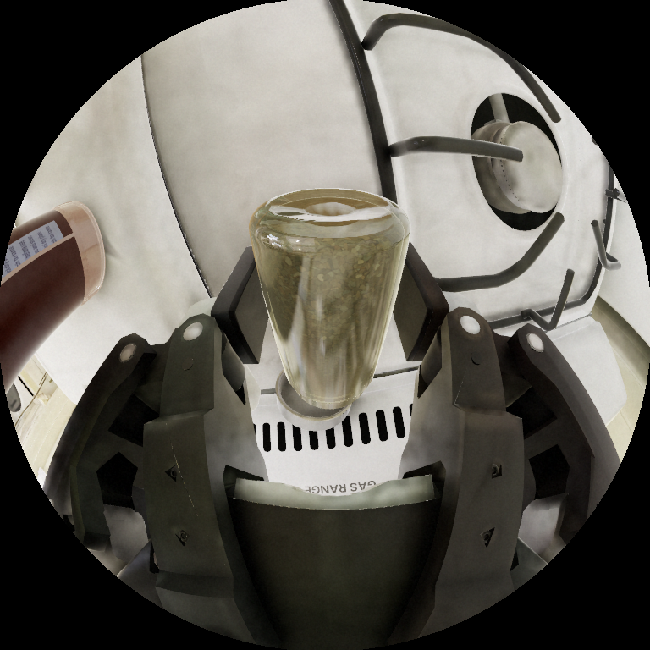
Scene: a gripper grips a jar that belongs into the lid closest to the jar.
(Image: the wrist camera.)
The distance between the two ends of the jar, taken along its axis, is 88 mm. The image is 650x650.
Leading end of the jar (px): (329, 374)
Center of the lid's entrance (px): (316, 386)
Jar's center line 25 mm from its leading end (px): (330, 346)
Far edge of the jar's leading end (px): (333, 345)
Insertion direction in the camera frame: [-0.12, 0.81, 0.58]
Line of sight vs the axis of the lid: 39°
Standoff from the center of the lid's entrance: 11 mm
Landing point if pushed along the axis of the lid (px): (327, 387)

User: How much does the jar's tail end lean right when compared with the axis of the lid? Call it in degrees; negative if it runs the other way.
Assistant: -6

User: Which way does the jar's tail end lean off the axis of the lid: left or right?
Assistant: Left

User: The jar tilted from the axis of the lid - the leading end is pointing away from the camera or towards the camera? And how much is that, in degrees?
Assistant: 12° away

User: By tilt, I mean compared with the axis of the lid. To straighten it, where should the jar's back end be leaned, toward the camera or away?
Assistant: It should be leaned away from the camera.
